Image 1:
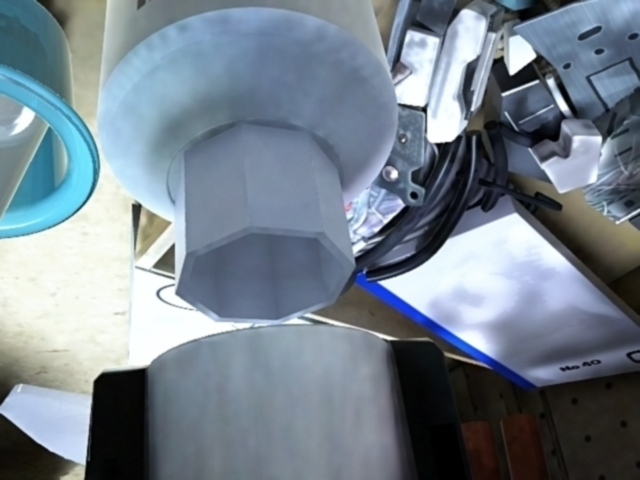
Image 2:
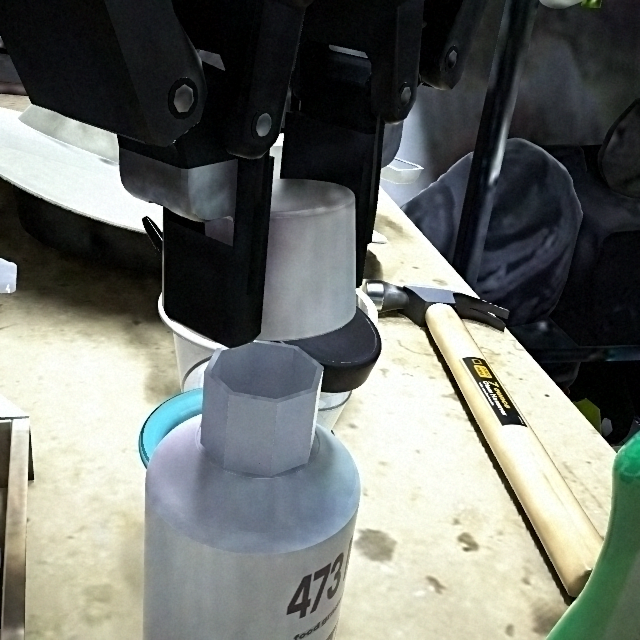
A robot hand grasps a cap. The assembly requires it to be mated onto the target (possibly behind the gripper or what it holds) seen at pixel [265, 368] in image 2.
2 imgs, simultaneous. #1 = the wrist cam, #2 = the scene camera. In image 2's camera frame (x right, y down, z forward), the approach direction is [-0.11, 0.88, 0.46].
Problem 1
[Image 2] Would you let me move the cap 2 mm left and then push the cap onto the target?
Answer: No. Swing the cap's back end 8° right and 6° to the near side, pivoting on its leading end. Then make that move, and slide it straight on.
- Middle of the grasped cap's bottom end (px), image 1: (269, 365)
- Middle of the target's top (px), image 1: (264, 280)
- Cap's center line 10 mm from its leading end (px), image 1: (276, 441)
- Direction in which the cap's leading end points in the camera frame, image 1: [-0.11, -0.89, 0.44]
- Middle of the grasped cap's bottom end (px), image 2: (280, 312)
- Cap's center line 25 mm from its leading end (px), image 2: (275, 196)
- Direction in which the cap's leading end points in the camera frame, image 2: [0.02, 0.93, 0.36]
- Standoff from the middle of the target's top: 15 mm
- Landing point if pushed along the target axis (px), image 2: (273, 371)
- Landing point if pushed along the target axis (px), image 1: (261, 272)
